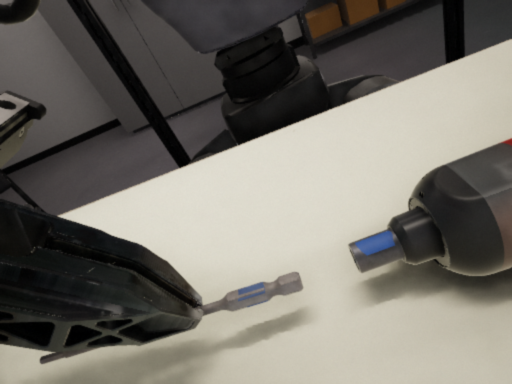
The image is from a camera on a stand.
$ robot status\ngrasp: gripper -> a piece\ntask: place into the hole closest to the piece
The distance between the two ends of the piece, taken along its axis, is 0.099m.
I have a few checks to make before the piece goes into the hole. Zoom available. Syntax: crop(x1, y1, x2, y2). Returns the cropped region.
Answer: crop(190, 174, 400, 384)
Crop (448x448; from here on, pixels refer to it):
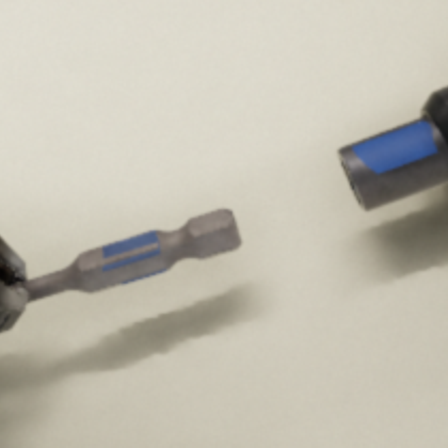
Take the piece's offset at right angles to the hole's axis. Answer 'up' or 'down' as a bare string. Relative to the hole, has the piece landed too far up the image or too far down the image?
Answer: down
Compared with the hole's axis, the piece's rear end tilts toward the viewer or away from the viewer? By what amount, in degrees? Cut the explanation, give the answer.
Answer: toward, 3.7°
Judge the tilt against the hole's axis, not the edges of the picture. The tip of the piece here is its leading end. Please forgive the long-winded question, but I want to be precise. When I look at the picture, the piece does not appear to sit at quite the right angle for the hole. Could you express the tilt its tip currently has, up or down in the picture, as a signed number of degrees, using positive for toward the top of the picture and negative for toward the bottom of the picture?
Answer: -2.7°
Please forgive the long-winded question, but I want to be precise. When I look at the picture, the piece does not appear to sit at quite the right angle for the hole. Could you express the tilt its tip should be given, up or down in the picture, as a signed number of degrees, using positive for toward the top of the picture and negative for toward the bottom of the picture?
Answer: +2.7°
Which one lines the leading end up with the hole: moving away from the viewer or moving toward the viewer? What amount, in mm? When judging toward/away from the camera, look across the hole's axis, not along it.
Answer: Unclear from this view: somewhere between 9 mm toward and 12 mm away. A closer look or another angle would help.
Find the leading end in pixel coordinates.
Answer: (237, 226)
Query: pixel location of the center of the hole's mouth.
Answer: (350, 180)
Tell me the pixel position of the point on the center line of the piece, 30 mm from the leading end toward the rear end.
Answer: (60, 281)
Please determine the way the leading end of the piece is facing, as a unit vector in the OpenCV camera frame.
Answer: [0.94, -0.32, -0.09]
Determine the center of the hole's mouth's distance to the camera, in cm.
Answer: 11.4 cm
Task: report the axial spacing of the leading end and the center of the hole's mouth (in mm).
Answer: 19 mm
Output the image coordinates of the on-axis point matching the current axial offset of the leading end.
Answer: (235, 223)
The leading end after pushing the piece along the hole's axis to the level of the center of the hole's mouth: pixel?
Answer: (351, 184)
